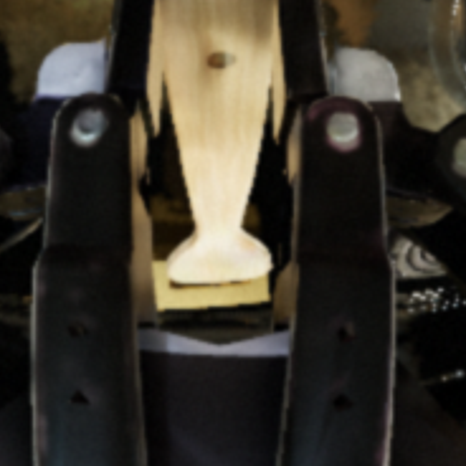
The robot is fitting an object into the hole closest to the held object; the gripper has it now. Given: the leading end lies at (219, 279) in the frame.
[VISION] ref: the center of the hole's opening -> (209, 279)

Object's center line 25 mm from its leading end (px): (219, 271)
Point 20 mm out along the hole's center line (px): (216, 281)
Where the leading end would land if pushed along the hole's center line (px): (218, 279)

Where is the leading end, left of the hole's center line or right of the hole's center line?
Right

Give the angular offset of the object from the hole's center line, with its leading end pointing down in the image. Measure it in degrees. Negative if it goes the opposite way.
15

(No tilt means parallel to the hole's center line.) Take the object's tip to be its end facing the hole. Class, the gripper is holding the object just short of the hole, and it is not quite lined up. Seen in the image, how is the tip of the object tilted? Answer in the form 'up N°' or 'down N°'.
down 15°

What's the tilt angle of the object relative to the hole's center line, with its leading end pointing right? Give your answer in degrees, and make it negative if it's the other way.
12

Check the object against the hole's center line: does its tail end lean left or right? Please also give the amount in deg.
12 deg left

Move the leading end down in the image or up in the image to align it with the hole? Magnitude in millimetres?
0.3 mm down
